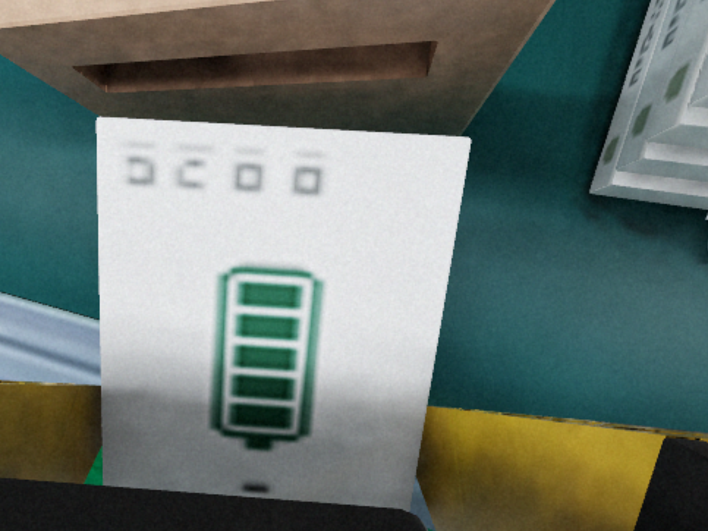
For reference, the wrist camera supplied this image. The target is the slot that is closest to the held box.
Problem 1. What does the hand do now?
Tilt the held box's rear end 5° toward the camera, pivoting on its leading end. Roll it 13° counterclockwise, as seen from its rear end. Shift the held box 0.94 cm left and 0.35 cm away from the camera. Then slide it straight in.
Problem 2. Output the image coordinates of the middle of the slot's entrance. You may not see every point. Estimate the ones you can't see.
x=242, y=71
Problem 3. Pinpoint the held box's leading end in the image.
x=280, y=133
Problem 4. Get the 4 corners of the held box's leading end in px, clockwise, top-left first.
x=94, y=115, x=473, y=136, x=446, y=149, x=116, y=130
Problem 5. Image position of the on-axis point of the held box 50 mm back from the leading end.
x=265, y=350
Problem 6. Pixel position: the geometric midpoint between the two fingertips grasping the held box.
x=259, y=423
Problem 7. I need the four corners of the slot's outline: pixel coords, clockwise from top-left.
x=70, y=66, x=438, y=40, x=426, y=77, x=107, y=93
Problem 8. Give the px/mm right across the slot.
4.4
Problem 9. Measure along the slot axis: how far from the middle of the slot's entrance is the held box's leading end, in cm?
1.38 cm
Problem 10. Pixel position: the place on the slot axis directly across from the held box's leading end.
x=238, y=135
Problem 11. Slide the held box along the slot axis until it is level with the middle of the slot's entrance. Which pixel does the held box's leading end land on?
x=285, y=66
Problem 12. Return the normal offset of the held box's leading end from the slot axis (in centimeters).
1.00 cm
